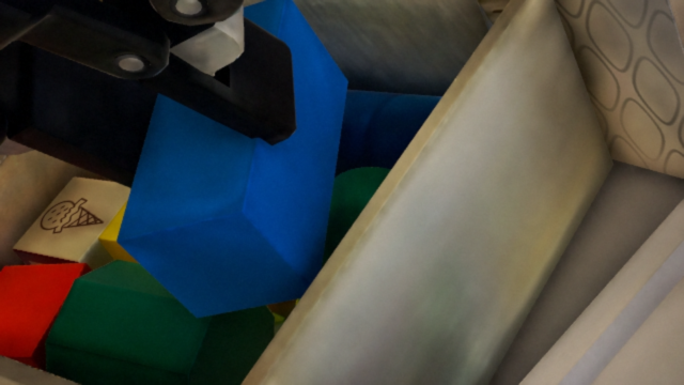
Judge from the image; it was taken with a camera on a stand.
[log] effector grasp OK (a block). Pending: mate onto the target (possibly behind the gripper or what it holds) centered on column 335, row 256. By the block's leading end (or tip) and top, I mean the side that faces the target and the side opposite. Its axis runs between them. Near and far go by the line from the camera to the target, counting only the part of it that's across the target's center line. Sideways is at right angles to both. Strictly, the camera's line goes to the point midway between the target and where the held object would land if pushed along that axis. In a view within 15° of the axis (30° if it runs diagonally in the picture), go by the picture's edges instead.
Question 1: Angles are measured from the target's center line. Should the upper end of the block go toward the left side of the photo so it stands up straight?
No

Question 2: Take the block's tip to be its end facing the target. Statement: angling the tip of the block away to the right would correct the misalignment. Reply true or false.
false

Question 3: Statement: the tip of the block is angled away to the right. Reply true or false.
true

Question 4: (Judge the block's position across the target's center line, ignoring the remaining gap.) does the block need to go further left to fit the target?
no

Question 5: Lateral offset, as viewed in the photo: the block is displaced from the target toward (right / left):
Left

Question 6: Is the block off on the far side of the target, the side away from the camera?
Yes

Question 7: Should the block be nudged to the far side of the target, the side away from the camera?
No

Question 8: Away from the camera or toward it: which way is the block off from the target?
away

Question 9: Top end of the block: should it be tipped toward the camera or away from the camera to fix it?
away

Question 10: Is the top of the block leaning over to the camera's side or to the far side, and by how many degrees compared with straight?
To the camera's side, 5.4 degrees.

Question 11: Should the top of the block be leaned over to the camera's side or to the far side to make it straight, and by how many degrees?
To the far side, 5.4 degrees.
